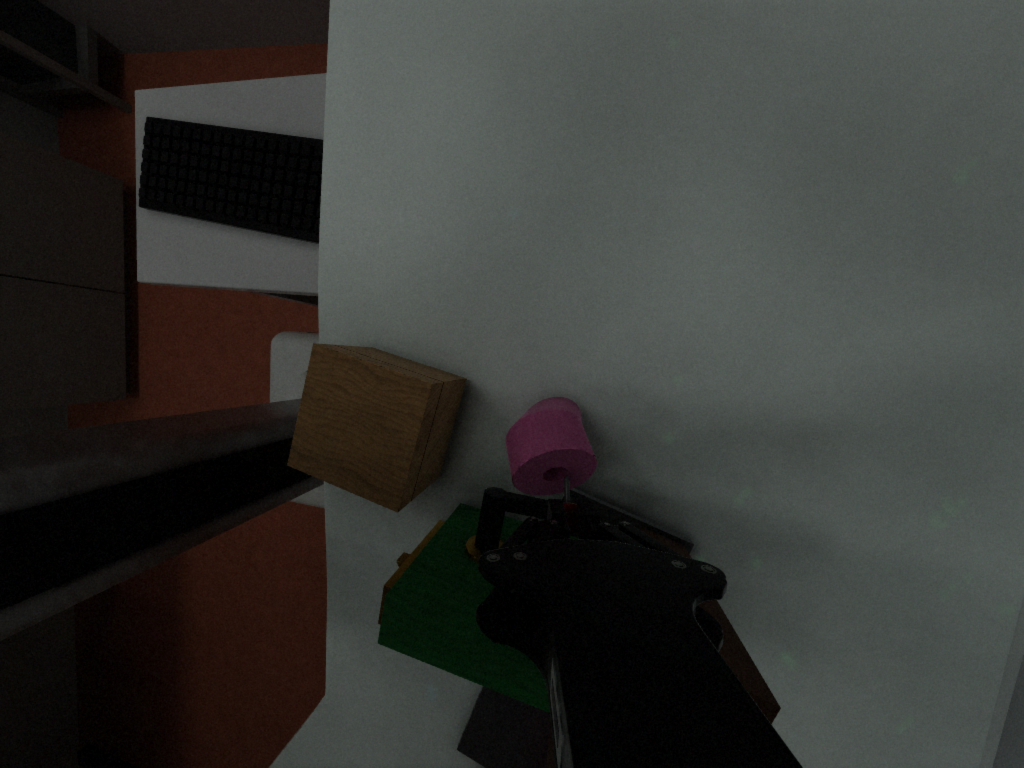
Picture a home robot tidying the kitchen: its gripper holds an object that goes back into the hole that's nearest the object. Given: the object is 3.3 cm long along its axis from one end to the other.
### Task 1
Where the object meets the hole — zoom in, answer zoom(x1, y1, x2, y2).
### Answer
zoom(520, 420, 630, 530)
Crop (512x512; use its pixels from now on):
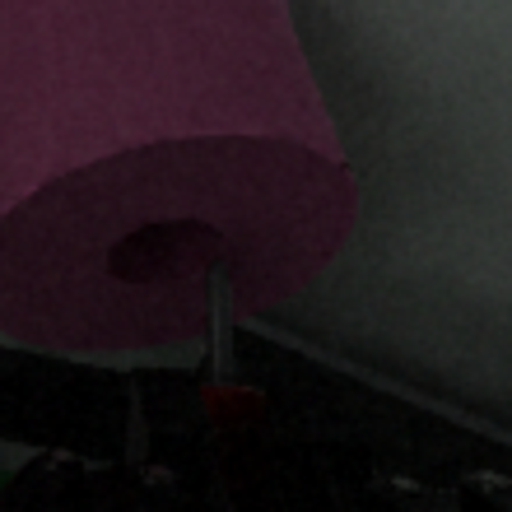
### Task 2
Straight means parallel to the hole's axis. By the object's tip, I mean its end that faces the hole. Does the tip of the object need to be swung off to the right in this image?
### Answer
No.
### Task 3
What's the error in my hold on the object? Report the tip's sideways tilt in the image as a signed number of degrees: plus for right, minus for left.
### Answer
15°
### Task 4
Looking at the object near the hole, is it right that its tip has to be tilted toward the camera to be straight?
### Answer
No
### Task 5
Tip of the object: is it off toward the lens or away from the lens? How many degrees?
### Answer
Toward the lens, 13°
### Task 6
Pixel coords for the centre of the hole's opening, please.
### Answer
[163, 252]
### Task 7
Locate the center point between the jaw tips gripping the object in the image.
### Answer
[222, 434]
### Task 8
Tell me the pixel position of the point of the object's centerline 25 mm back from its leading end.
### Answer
[223, 458]
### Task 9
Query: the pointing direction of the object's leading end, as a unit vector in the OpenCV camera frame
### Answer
[0.05, -0.86, 0.50]
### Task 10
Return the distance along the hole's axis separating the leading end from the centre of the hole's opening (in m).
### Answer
0.0026 m
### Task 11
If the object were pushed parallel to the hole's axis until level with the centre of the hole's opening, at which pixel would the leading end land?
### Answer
[210, 240]
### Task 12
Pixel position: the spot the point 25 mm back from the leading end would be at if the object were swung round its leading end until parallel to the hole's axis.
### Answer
[273, 440]
